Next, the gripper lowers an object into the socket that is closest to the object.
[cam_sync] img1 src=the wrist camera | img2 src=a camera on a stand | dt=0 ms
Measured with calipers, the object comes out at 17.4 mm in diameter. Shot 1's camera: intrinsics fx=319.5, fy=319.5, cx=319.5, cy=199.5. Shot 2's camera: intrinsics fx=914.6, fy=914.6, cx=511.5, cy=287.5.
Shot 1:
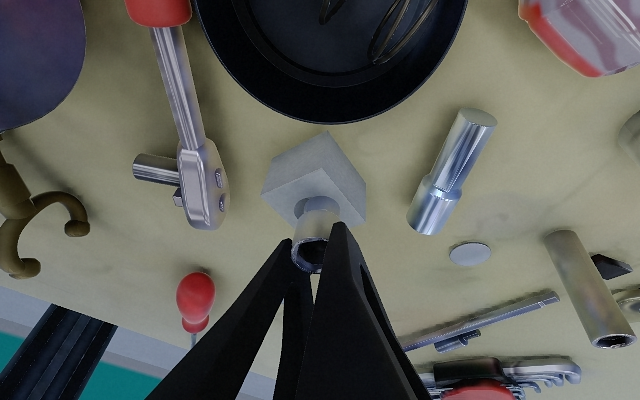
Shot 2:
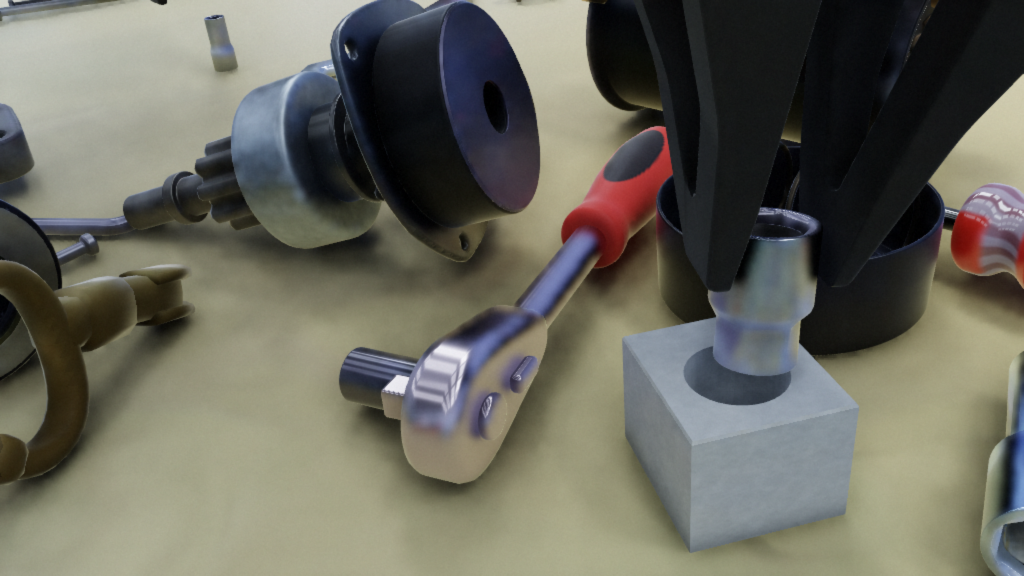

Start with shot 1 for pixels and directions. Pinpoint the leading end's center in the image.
(322, 210)

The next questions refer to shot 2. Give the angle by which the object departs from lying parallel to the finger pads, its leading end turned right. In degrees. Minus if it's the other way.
1

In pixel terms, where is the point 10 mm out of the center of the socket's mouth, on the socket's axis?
(738, 324)

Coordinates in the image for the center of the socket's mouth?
(736, 373)

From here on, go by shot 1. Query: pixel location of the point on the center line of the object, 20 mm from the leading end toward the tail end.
(317, 246)

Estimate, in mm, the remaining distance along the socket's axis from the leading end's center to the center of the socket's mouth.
1 mm

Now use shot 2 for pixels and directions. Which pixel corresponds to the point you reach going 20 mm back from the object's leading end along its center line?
(765, 249)

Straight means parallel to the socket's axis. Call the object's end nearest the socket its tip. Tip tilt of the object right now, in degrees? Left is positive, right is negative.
+2°

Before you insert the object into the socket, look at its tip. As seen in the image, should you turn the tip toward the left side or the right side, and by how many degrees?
The right side, 2 degrees

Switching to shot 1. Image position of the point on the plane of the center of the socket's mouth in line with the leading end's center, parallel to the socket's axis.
(322, 207)

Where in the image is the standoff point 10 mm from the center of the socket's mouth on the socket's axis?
(313, 232)

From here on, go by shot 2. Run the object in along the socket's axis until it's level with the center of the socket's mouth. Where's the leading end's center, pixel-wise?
(754, 364)

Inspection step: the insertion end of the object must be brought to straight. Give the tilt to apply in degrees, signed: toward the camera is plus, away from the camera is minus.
-9°

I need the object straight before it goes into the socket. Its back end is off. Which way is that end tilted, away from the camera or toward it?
Away from the camera.

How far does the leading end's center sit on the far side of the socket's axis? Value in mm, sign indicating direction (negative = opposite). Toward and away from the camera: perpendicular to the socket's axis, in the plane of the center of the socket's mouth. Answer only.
3

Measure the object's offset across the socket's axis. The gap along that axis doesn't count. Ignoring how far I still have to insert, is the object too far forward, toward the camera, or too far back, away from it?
It's too far back.

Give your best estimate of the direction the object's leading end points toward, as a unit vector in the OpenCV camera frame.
[0.01, 0.93, 0.37]

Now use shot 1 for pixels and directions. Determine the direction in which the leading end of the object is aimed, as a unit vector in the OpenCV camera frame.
[0.08, -0.59, 0.80]

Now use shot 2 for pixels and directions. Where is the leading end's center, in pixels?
(754, 357)

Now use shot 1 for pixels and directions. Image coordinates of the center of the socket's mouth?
(316, 212)

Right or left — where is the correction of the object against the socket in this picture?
Left

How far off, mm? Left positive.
-2 mm

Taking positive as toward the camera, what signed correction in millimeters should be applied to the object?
-4 mm

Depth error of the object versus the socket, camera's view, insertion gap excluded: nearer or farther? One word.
nearer
